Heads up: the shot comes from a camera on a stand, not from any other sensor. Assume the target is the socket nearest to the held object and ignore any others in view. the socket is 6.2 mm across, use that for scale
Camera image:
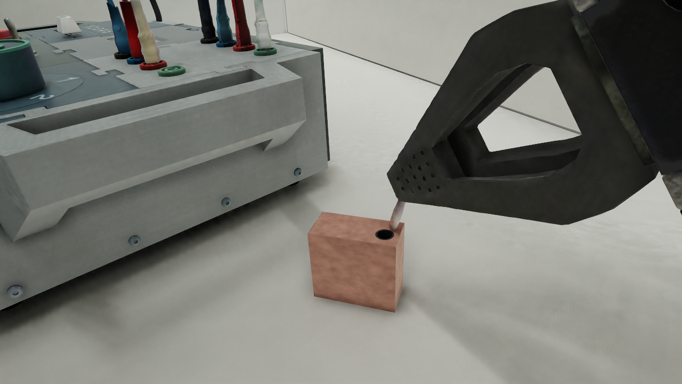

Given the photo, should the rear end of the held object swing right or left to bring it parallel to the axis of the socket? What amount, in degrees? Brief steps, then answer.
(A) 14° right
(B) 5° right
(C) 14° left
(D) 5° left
Leading end at (392, 228)
10 mm back along its center line: (398, 208)
If it were straight, that would be at (392, 207)
The difference has a component of 5.9 px right
At about 2.49 px/mm, that's 5.9 / 2.49 = 2.4 mm
Its rear end leans asin(2.4 / 10) = 14° that way, so its leading end points left
=> C
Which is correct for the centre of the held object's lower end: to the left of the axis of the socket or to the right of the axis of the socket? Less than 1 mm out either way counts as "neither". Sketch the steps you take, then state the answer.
Leading end at (392, 228), socket at (384, 234)
Gap along the axis ≈ 0.8 mm
Pushed straight in, it lands at (392, 229)
Its miss has a component of 7.6 px right
Scale that way ≈ 2.43 px/mm
Offset = 7.6 / 2.43 = 3.1 mm
=> right
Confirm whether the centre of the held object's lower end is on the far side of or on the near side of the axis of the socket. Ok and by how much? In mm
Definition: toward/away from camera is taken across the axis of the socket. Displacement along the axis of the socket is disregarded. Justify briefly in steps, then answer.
Leading end at (392, 228), socket at (384, 234)
Gap along the axis ≈ 0.8 mm
Pushed straight in, it lands at (392, 229)
Its miss has a component of 4.9 px to the far side
Scale that way ≈ 1.39 px/mm
Offset = 4.9 / 1.39 = 3.5 mm
=> far side, 3.5 mm
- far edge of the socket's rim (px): (384, 230)
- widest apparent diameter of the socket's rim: 15 px
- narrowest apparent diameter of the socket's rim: 9 px
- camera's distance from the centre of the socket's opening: 17.7 cm
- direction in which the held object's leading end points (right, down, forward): [-0.19, 0.84, 0.50]
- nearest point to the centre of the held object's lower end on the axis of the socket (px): (384, 233)
